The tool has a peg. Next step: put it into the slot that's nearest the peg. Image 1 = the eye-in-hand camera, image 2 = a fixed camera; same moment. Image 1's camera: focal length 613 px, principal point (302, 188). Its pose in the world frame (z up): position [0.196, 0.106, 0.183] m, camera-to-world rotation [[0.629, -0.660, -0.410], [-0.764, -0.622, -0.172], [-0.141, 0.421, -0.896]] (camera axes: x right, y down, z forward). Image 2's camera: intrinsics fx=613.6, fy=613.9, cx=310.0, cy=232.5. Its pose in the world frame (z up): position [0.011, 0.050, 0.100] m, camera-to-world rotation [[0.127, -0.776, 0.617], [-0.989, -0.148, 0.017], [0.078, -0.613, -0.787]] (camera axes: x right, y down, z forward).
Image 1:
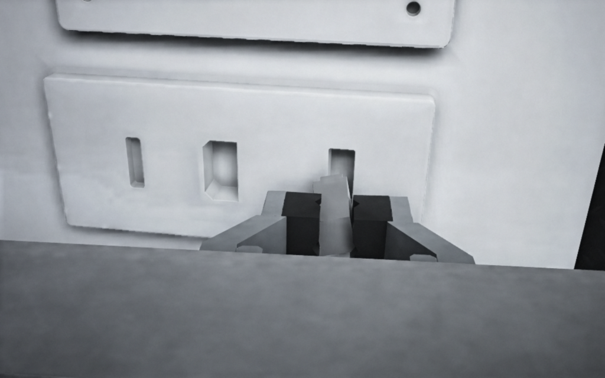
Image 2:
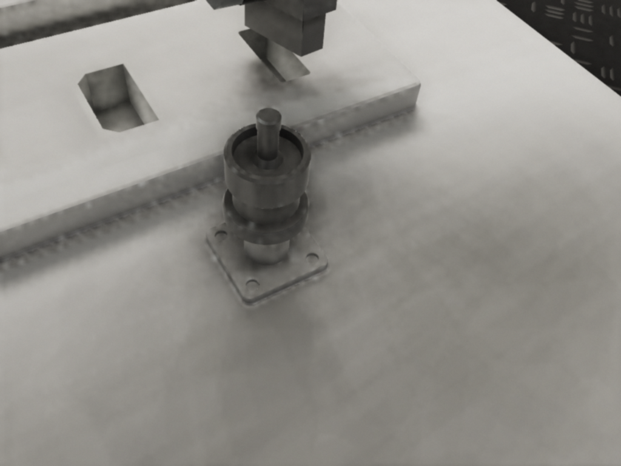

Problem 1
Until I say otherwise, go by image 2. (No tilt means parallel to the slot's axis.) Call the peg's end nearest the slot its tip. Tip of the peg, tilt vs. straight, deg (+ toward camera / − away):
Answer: 9°

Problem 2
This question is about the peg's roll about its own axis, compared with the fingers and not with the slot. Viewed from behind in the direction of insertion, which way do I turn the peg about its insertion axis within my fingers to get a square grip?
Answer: Clockwise

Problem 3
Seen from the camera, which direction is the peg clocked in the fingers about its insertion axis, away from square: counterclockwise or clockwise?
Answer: counterclockwise

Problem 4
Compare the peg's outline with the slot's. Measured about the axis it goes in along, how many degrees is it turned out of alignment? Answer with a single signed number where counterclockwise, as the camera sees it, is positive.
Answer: +13 degrees

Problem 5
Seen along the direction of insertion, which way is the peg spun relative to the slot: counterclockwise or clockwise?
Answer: It's spun counterclockwise.

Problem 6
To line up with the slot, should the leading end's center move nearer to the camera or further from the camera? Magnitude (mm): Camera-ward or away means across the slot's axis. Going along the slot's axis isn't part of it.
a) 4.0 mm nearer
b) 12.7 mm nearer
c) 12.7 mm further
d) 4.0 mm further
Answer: d

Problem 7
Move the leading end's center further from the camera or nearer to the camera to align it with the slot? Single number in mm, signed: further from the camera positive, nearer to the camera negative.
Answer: 4.0

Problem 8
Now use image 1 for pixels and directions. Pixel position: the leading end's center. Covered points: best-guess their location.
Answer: (336, 204)

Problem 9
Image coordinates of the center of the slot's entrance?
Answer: (340, 181)

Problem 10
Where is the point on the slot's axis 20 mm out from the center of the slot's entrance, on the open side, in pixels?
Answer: (334, 211)

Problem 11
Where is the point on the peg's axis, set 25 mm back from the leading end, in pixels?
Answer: (335, 235)

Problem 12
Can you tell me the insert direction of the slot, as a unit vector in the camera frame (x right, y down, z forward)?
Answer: [0.14, -0.42, 0.90]

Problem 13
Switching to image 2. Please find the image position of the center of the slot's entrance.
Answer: (273, 51)

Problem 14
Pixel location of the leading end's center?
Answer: (282, 36)

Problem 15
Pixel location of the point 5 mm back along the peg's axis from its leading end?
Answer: (283, 14)

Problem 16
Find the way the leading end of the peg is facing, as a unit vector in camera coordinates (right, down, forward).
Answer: [-0.07, 0.73, 0.68]

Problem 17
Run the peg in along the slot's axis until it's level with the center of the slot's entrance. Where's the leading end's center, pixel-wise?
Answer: (281, 63)

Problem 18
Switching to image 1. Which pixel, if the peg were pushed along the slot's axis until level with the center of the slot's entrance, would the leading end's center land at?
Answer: (338, 194)

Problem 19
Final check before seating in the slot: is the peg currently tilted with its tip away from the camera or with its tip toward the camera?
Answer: It is tilted with its tip 9° away from the camera.

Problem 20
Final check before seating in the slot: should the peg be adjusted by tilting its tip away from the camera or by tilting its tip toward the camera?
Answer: It should be adjusted by tilting its tip 9° toward the camera.

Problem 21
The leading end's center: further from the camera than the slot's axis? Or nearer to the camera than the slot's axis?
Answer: further
